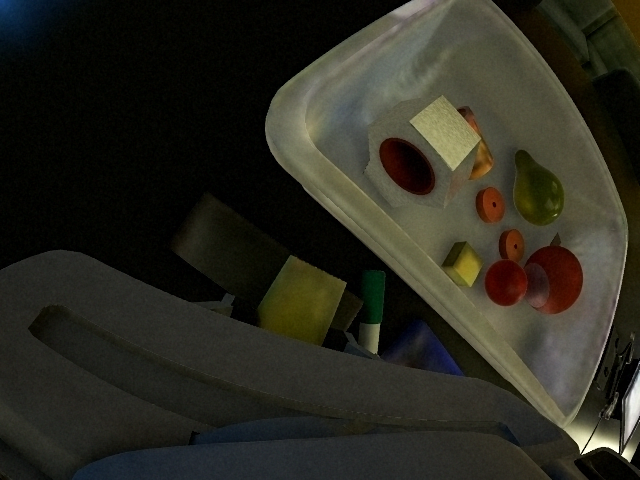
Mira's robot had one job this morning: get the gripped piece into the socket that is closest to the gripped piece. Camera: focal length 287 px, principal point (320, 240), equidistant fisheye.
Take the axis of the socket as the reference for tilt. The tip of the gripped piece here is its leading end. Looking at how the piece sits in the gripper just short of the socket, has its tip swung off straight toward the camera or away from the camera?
Its tip has swung 10° toward the camera.
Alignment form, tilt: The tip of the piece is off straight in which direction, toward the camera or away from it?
The tip is off straight by 10° toward the camera.
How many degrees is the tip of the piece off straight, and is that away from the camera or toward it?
10°, toward the camera
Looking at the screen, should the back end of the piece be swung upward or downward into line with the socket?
upward
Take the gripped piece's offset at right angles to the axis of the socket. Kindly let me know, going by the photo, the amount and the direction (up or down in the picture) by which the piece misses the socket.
Down, 7 mm
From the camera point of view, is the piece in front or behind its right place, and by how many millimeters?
In front, 7 mm
